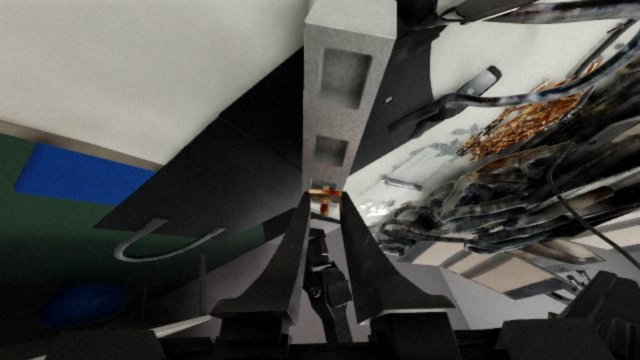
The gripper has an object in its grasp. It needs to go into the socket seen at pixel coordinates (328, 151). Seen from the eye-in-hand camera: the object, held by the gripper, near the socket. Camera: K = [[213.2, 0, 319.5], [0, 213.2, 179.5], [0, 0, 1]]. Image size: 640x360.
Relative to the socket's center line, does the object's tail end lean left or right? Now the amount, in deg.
right, 8 deg

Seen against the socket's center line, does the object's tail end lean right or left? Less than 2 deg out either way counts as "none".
right

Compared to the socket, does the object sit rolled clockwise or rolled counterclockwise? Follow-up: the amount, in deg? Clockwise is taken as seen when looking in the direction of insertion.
counterclockwise, 6 deg

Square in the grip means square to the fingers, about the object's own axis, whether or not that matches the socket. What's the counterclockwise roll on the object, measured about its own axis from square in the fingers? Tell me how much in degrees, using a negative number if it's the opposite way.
5

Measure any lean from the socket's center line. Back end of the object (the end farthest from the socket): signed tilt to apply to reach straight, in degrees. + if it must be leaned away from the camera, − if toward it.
-15°

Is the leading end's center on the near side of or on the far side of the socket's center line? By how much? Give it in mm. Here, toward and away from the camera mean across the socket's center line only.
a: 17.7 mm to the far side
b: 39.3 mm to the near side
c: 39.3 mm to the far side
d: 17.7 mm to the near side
a

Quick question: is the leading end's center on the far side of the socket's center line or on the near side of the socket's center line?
far side

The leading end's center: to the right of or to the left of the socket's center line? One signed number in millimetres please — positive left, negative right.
-3.2

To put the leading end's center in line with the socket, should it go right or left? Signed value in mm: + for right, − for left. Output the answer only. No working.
-3.2

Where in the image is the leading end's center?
(326, 186)

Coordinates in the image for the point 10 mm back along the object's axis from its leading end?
(325, 201)

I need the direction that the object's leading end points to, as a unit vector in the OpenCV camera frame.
[0.08, -0.95, 0.30]

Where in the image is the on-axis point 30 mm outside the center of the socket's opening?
(319, 192)

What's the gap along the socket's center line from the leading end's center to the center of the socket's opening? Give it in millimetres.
14.7 mm

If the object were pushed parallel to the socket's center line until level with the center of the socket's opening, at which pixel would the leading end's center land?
(330, 169)

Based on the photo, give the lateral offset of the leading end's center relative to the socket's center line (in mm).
18.0 mm
